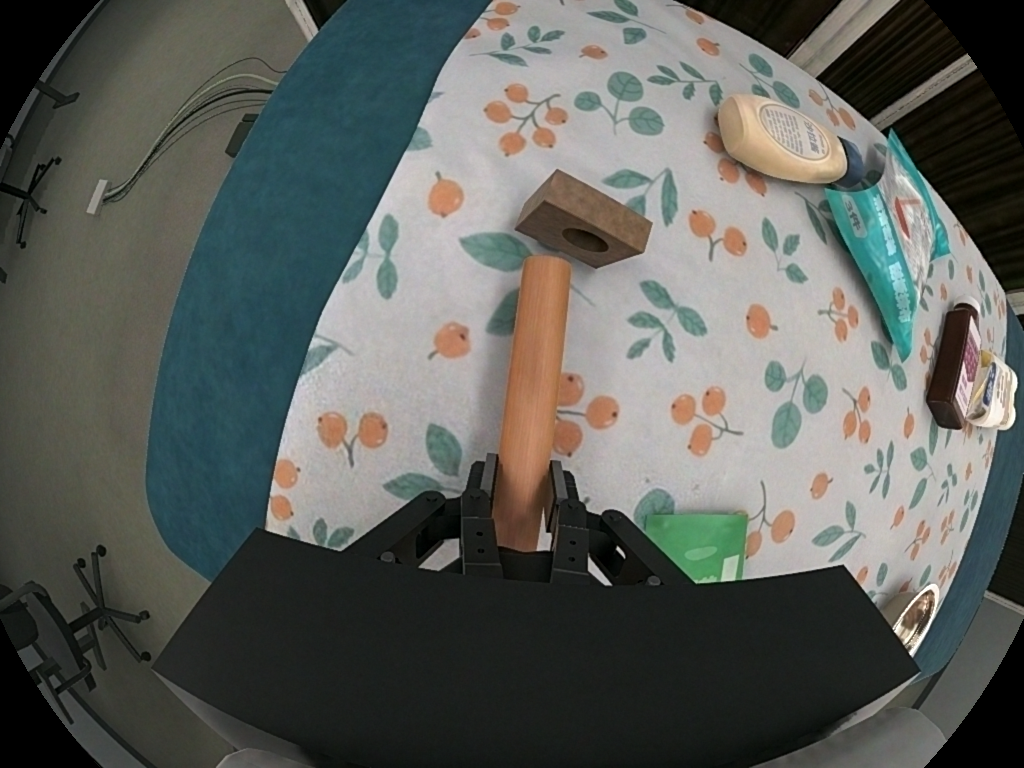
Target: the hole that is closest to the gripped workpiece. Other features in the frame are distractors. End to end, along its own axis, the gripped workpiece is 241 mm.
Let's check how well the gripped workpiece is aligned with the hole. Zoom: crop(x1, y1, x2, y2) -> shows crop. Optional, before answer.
crop(390, 180, 670, 460)
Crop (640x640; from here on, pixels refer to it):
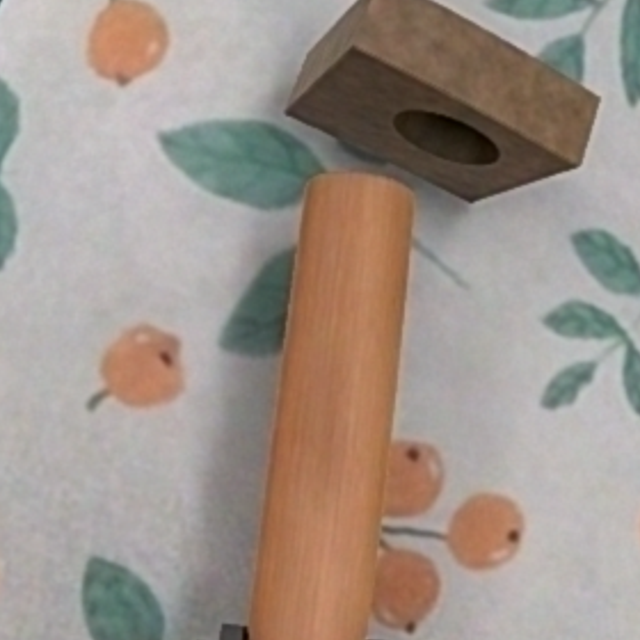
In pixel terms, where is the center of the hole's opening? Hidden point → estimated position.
(446, 138)
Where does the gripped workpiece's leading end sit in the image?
(360, 189)
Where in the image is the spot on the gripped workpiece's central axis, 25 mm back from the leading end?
(349, 289)
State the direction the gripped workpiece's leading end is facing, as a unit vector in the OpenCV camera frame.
[0.12, -0.99, 0.02]
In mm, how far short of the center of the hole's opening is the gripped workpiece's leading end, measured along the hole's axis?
19 mm
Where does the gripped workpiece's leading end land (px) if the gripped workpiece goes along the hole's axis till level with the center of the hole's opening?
(386, 121)
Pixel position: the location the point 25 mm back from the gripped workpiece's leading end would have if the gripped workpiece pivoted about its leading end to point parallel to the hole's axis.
(325, 284)
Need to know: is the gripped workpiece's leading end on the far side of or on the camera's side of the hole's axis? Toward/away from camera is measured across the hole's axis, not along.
far side
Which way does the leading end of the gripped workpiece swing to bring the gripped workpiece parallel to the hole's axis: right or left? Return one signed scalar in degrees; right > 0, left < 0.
13.0
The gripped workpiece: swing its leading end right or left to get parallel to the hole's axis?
right
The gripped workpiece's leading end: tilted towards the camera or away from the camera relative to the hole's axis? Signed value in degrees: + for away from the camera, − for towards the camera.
1.9
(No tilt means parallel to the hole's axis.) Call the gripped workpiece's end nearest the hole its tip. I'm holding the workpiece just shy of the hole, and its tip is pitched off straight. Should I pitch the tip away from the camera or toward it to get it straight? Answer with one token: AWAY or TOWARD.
TOWARD
